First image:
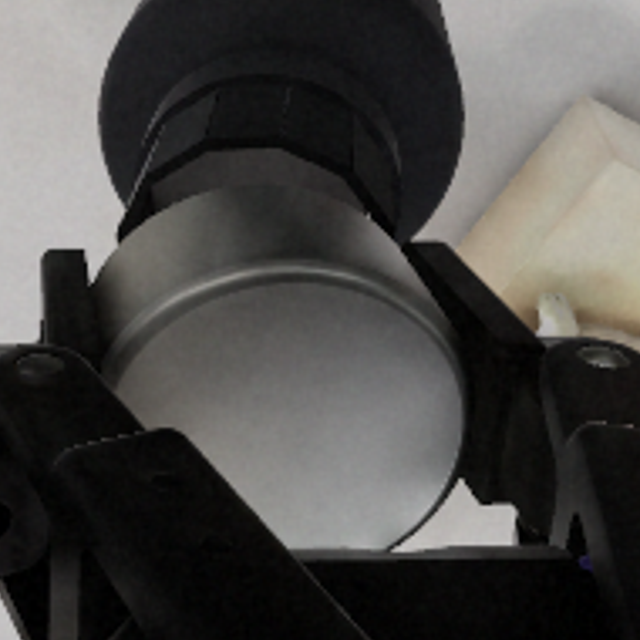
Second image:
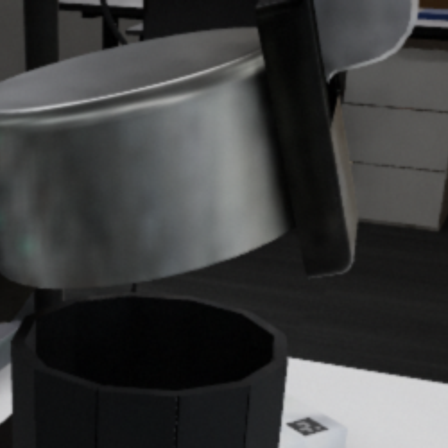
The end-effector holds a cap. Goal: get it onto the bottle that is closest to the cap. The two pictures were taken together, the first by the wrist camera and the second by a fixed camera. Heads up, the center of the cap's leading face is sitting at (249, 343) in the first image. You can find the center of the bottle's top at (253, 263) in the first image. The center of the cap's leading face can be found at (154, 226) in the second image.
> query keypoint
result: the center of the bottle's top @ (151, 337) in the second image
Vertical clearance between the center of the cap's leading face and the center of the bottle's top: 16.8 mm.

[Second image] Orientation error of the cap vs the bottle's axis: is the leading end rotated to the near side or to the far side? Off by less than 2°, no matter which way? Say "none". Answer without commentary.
none

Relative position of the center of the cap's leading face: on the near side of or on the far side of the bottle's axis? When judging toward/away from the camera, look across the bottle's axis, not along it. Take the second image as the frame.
Far side

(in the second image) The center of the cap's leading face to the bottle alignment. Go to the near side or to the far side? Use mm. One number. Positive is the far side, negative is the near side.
-4

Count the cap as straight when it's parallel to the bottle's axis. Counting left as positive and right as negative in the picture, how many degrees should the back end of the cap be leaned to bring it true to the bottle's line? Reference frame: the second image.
-14°

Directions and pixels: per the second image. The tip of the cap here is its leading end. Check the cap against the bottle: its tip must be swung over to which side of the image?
Left
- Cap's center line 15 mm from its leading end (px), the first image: (267, 400)
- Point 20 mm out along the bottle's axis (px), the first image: (243, 333)
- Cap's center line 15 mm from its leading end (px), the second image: (133, 129)
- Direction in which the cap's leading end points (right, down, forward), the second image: [0.21, 0.87, 0.45]
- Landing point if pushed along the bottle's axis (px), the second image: (150, 328)
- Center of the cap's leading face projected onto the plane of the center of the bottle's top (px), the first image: (257, 284)
